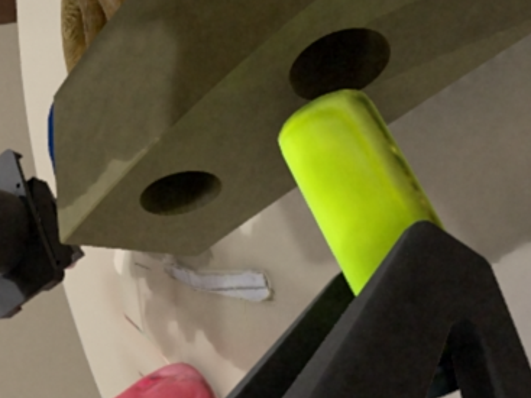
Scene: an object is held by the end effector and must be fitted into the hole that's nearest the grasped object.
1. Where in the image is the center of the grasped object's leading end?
(321, 117)
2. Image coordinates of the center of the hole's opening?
(340, 67)
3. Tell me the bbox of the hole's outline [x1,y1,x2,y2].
[288, 27, 390, 101]
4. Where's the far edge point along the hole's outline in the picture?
(350, 94)
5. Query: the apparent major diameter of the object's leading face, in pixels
100 px
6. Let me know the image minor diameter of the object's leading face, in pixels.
39 px
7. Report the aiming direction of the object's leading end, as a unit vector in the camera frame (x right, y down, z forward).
[-0.46, -0.87, 0.19]
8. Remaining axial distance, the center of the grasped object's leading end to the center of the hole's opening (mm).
6.6 mm
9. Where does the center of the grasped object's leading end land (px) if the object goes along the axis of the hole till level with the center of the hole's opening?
(309, 88)
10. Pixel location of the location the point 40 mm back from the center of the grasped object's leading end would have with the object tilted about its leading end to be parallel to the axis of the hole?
(412, 343)
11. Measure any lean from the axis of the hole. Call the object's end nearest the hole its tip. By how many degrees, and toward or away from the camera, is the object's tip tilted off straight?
9.6 degrees, toward the camera.
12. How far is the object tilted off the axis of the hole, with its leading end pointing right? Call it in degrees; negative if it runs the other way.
-5.8
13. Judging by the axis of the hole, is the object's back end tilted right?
Yes
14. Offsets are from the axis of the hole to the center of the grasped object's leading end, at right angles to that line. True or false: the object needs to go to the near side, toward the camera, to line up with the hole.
True
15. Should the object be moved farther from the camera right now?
No
